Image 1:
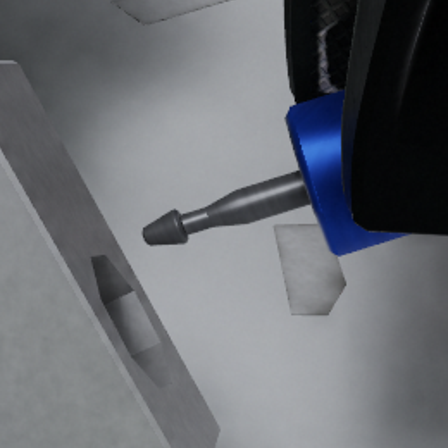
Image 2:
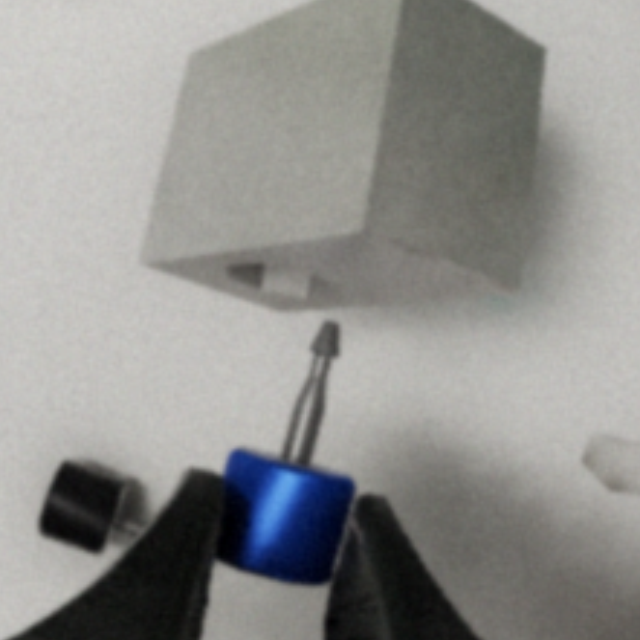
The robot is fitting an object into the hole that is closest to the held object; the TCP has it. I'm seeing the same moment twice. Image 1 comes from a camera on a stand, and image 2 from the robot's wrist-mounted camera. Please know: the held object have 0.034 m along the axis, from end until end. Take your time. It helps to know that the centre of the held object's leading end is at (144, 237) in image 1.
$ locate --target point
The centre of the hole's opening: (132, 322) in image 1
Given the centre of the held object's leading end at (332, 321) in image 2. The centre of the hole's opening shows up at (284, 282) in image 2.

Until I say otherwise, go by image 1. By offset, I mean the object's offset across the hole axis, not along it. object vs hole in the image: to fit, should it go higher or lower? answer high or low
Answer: low
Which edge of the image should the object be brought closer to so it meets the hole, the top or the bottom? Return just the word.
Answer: bottom
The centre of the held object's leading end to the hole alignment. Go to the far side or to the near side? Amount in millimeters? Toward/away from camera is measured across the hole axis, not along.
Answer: Near side, 3.0 mm
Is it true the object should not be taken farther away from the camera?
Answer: Yes
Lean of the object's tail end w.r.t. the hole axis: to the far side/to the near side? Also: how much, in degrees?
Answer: Far side, 1°
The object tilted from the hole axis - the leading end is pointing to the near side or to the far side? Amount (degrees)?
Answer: Near side, 1°
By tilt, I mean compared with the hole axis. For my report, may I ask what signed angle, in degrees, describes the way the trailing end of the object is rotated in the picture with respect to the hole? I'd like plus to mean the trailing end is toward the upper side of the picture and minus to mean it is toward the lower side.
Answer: -8°
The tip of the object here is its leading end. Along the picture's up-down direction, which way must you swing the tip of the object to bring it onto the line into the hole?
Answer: Downward
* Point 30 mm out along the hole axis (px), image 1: (372, 209)
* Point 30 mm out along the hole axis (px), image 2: (242, 494)
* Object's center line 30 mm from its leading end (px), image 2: (274, 536)
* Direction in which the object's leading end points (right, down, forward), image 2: [0.25, -0.92, 0.30]
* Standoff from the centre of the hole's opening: 5.0 mm
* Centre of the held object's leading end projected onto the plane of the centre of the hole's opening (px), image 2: (338, 286)
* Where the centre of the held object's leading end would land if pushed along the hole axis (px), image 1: (104, 256)
